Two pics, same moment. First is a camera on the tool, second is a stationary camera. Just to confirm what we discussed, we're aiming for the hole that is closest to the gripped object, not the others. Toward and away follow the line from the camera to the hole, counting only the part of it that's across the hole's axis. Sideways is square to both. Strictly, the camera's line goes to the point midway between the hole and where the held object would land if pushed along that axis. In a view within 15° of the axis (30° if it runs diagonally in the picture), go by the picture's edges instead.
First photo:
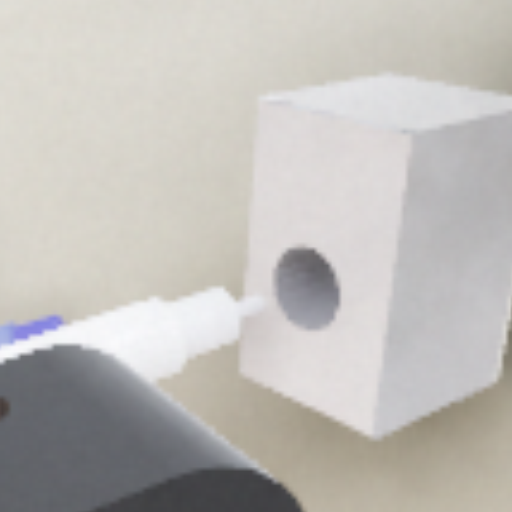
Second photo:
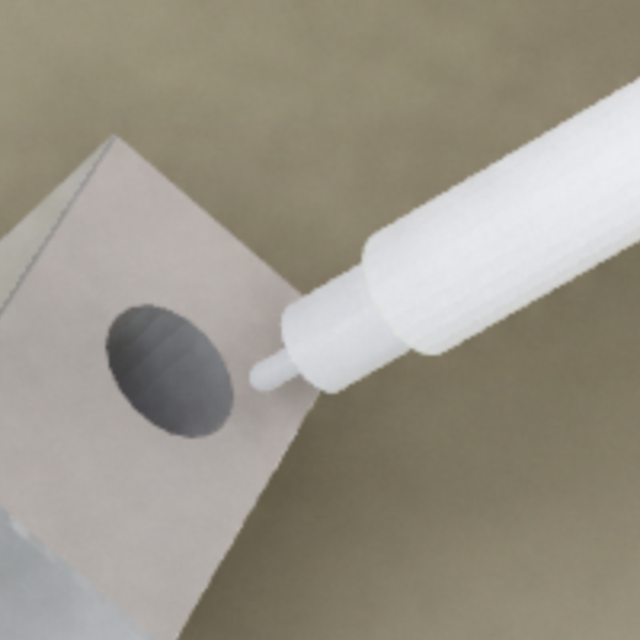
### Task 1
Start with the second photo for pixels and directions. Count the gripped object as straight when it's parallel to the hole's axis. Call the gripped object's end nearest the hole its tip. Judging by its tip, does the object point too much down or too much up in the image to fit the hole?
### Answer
up
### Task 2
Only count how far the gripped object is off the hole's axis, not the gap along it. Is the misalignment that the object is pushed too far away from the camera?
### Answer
Yes
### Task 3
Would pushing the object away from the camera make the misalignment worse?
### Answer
Yes
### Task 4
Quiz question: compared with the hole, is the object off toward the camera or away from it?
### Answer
Away from it
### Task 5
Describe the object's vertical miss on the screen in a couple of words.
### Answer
Too far down
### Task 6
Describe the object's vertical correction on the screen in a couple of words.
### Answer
Move it up
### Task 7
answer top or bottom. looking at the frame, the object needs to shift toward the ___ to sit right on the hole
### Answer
top
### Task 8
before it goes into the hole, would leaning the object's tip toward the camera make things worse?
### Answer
yes
